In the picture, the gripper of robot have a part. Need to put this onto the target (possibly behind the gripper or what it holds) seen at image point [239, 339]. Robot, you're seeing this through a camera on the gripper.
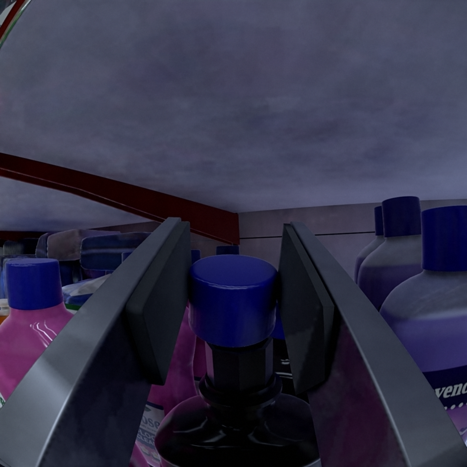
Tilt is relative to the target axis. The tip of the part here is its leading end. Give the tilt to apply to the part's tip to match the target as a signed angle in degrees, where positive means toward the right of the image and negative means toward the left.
+4°
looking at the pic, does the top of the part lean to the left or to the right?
right
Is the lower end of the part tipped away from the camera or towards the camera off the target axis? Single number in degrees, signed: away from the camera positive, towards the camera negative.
+16
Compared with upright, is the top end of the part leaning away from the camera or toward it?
toward
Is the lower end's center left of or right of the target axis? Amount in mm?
2 mm left
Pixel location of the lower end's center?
[231, 320]
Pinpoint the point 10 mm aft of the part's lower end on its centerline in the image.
[232, 294]
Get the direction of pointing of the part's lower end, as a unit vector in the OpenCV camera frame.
[-0.03, 0.97, 0.23]
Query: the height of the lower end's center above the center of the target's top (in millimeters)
7
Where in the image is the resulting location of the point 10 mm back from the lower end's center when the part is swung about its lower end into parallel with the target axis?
[230, 291]
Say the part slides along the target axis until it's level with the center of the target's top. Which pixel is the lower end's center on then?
[232, 340]
